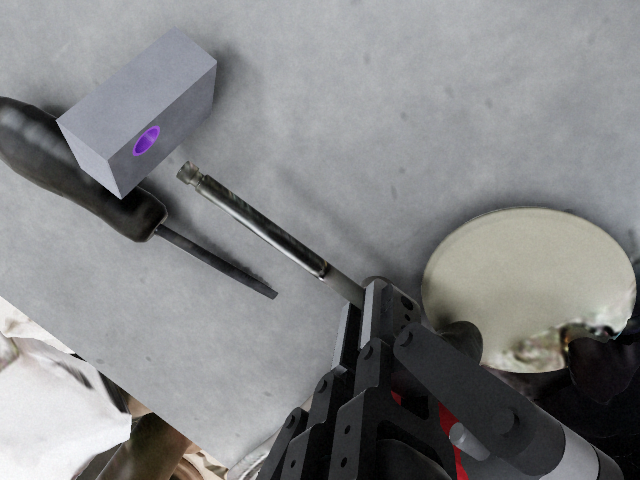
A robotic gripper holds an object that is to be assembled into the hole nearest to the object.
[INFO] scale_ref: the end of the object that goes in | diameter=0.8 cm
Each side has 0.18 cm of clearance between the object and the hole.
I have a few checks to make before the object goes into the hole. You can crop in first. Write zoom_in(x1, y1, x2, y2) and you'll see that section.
zoom_in(100, 70, 260, 230)
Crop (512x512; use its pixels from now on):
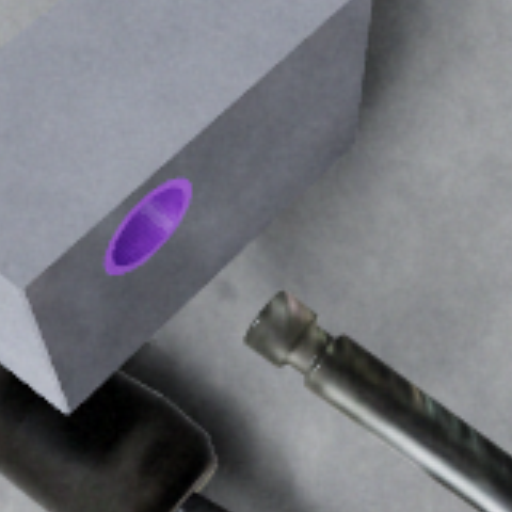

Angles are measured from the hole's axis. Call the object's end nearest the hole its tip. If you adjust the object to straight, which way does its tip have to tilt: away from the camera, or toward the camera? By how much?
Away from the camera, 7 degrees

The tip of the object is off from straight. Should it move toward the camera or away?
away

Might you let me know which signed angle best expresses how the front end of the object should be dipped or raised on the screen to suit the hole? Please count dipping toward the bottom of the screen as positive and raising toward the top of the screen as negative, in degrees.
-3°

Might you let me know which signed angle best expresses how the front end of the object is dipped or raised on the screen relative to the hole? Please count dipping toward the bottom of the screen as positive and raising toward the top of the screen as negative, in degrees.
+3°

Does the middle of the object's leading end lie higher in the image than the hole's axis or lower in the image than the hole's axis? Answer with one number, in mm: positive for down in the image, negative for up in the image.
-0.3

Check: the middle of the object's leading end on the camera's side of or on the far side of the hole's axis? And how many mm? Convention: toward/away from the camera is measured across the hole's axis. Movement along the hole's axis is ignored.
Camera's side, 0.3 mm

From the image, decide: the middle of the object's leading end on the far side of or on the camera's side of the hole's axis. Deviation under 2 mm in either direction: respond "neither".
neither
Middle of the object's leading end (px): [262, 315]
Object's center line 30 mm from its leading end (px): [473, 467]
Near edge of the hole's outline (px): [133, 214]
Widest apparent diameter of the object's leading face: 68 px
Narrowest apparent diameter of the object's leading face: 10 px
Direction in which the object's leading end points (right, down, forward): [-0.79, -0.58, -0.20]
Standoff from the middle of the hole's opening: 16.5 mm
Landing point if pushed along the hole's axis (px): [150, 224]
